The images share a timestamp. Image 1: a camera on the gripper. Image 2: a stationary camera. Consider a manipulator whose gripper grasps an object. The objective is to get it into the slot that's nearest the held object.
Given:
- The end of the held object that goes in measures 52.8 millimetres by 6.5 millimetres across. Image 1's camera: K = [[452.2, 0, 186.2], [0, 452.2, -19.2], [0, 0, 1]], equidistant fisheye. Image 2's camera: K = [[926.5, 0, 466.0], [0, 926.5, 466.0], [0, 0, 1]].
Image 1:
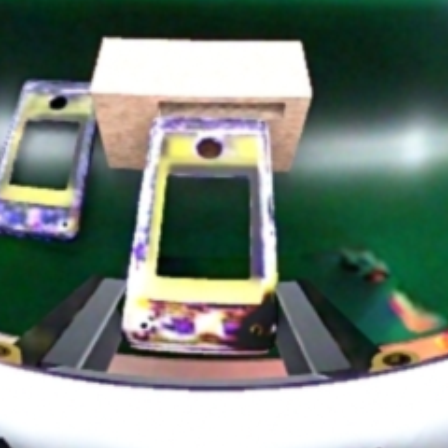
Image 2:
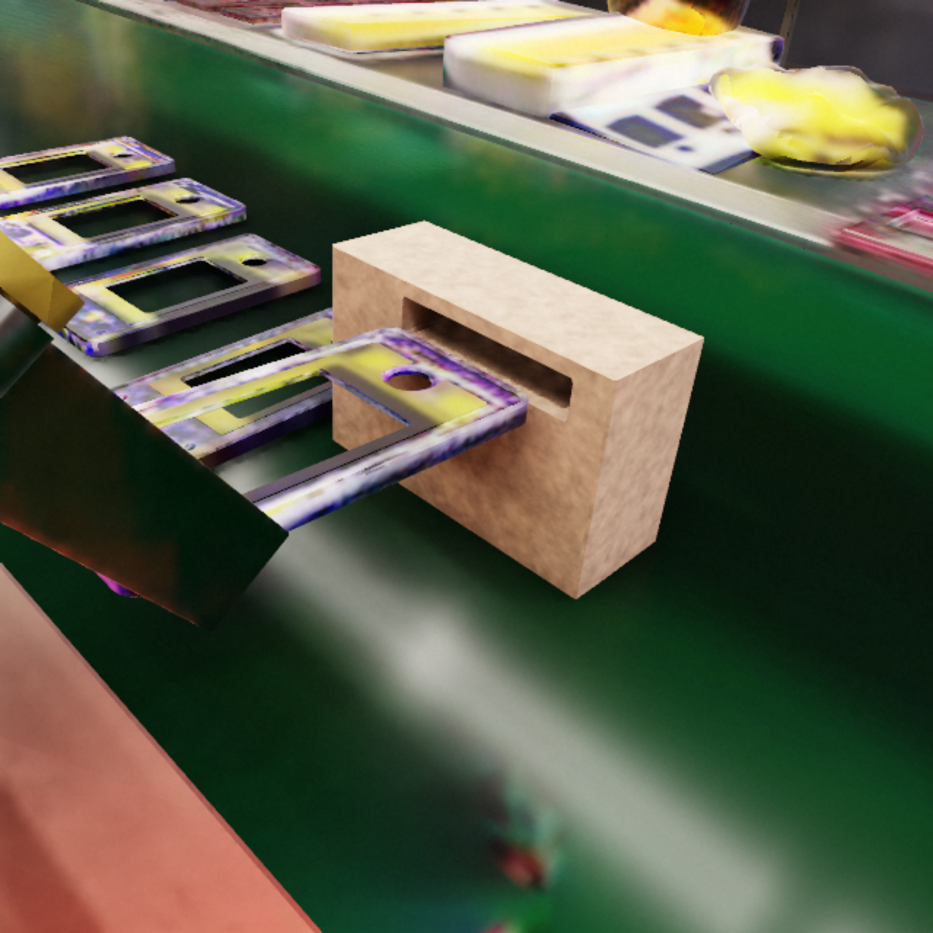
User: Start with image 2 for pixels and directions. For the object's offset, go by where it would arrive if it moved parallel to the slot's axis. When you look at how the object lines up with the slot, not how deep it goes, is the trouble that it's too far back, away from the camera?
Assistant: Yes

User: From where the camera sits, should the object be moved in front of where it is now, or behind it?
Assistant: in front

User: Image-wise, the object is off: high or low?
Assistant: Low
